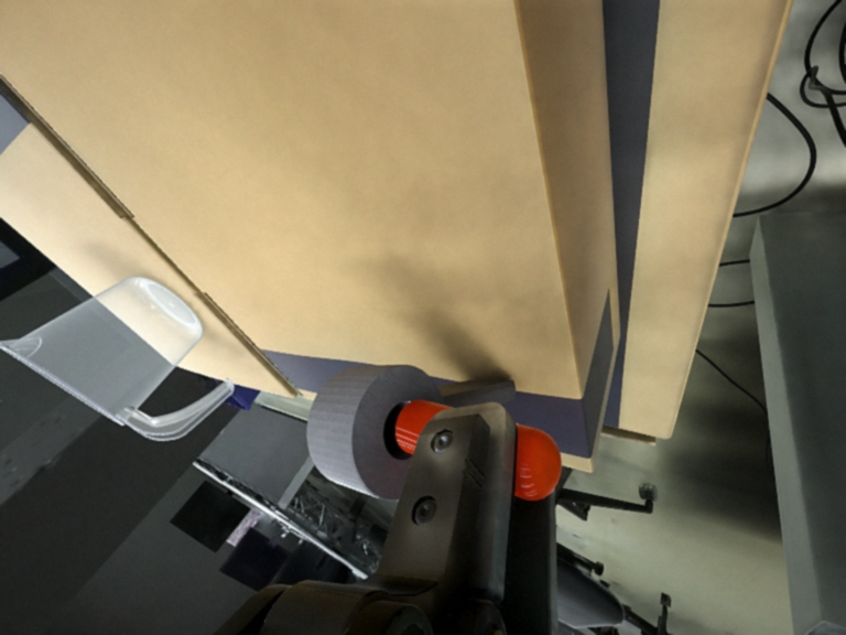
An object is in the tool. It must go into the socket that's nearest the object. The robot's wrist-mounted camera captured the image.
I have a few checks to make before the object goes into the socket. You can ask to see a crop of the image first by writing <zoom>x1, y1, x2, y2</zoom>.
<zoom>270, 240, 580, 550</zoom>
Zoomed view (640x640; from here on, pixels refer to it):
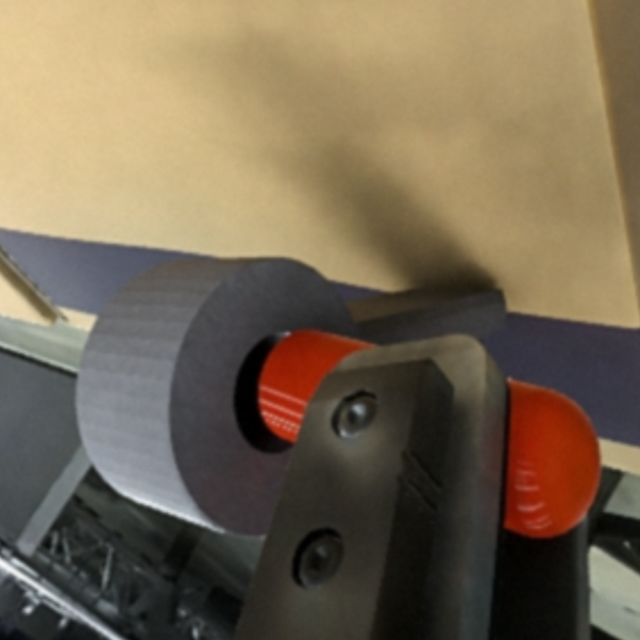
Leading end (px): (299, 382)
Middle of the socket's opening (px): (278, 392)
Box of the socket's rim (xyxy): [233, 332, 318, 453]
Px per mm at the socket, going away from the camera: 4.6
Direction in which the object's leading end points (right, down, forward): [-0.66, 0.01, 0.75]
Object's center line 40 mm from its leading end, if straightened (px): (534, 414)
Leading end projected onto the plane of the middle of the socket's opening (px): (287, 381)
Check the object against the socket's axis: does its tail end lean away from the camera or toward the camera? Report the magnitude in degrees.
Toward, 3°
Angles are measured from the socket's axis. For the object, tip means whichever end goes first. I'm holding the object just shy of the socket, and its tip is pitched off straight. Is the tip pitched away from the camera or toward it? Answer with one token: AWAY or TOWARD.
AWAY
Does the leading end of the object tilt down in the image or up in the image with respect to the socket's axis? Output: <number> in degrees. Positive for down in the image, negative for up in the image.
-7
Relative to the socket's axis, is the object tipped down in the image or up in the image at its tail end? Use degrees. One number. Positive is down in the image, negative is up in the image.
7
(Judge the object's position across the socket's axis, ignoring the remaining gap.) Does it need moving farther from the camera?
No.
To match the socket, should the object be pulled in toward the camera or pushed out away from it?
Pulled in
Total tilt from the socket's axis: 8°
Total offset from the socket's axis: 2.4 mm
